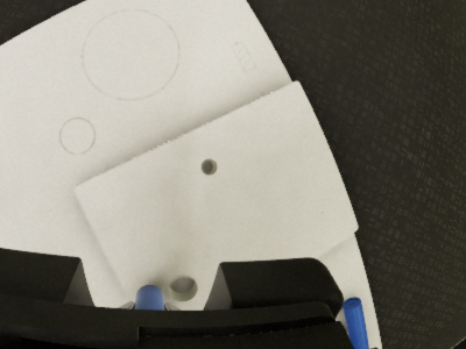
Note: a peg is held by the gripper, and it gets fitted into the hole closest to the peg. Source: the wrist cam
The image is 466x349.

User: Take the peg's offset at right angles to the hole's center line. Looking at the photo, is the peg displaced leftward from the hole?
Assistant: Yes
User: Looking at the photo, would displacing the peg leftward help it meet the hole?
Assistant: No
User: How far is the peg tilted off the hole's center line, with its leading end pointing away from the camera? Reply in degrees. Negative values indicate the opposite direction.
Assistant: +1
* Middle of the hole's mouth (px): [183, 288]
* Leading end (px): [149, 297]
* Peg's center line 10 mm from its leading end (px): [149, 304]
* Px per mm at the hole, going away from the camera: 1.5
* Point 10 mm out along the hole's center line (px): [184, 295]
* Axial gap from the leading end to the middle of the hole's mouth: 6.5 mm
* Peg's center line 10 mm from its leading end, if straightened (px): [149, 304]
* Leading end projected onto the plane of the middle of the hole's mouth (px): [150, 292]
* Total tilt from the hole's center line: 1°
